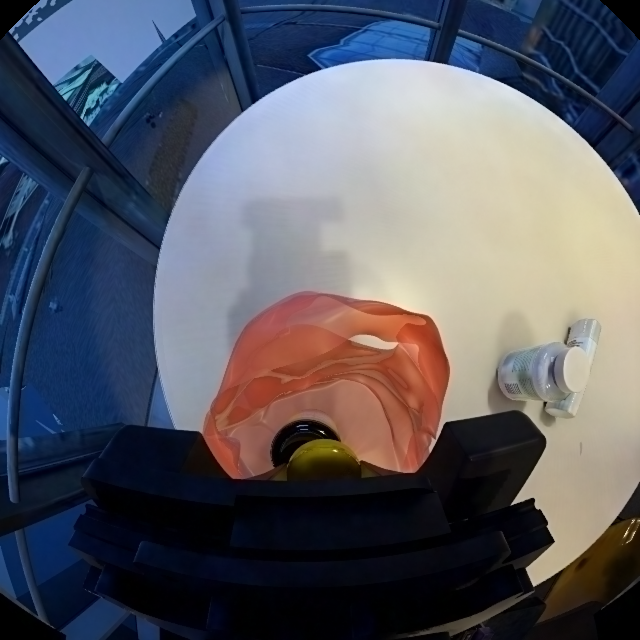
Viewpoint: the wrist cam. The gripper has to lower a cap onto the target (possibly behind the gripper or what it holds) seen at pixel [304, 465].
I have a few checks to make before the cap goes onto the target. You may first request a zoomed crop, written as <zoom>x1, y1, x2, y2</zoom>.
<zoom>270, 380, 440, 550</zoom>
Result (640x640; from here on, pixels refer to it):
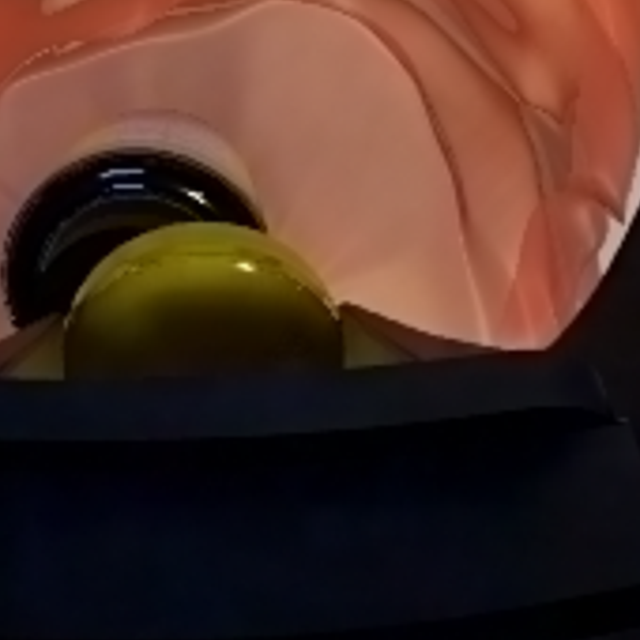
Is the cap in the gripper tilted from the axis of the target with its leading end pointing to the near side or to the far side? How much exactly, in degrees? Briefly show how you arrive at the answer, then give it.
Leading end at (203, 346)
10 mm back along its center line: (204, 376)
If it were straight, that would be at (203, 367)
The difference has a component of 8.7 px to the far side
At about 6.61 px/mm, that's 8.7 / 6.61 = 1.3 mm
Its back end leans asin(1.3 / 10) = 7° that way, so its leading end points to the near side
Answer: 7° to the near side
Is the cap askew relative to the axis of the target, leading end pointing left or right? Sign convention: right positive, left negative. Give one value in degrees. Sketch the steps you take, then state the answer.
Leading end at (203, 346)
10 mm back along its center line: (204, 376)
If it were straight, that would be at (203, 367)
The difference has a component of 2.0 px right
At about 7.34 px/mm, that's 2.0 / 7.34 = 0.3 mm
Its back end leans asin(0.3 / 10) = 2° that way, so its leading end points left
Answer: -2
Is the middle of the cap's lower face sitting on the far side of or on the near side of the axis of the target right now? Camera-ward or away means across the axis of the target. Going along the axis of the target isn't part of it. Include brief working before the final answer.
Leading end at (203, 346), target at (129, 321)
Gap along the axis ≈ 13.2 mm
Pushed straight on, it lands at (202, 321)
Its miss has a component of 7.6 px to the near side
Scale that way ≈ 5.88 px/mm
Offset = 7.6 / 5.88 = 1.3 mm
Answer: near side
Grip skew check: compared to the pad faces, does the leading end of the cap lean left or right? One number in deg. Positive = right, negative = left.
0
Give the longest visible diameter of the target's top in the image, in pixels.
202
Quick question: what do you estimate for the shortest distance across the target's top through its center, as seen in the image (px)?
184
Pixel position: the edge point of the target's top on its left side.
(29, 308)
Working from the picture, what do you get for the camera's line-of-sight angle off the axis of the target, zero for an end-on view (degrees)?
17
